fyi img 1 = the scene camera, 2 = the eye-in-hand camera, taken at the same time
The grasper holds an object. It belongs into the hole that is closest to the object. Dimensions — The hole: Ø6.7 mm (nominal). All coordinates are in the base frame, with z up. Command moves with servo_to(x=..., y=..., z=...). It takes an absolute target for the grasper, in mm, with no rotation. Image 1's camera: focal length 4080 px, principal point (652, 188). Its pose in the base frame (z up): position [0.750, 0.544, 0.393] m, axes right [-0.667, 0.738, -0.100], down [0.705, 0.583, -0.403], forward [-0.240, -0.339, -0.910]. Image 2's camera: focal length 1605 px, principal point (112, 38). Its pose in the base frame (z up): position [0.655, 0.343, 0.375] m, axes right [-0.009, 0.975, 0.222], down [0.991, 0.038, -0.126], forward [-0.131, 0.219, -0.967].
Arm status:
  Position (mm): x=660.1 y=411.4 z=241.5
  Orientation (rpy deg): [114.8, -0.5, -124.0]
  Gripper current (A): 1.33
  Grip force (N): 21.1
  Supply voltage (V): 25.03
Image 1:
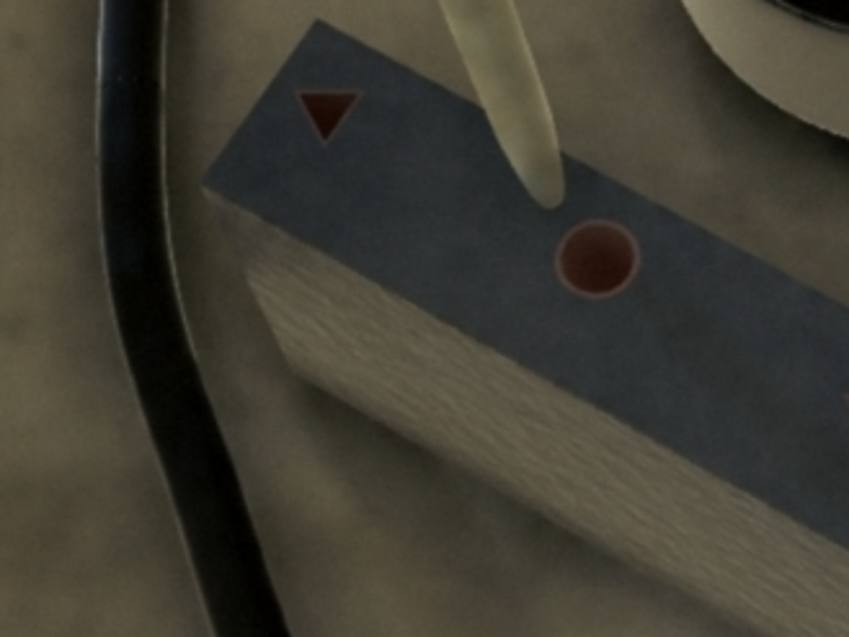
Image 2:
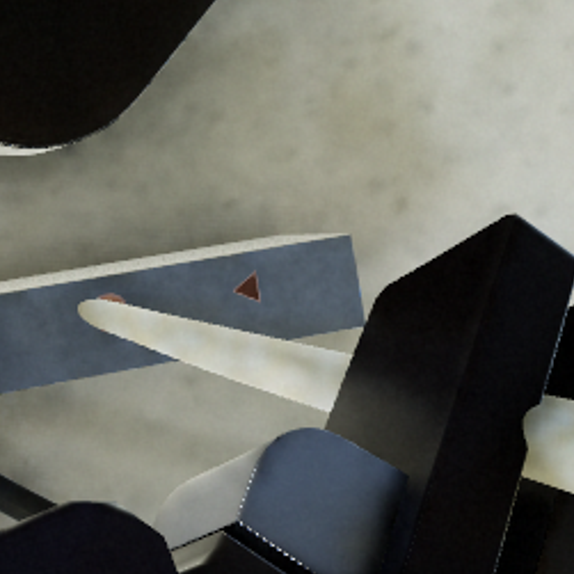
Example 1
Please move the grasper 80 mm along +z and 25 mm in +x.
servo_to(x=685.1, y=411.4, z=321.5)
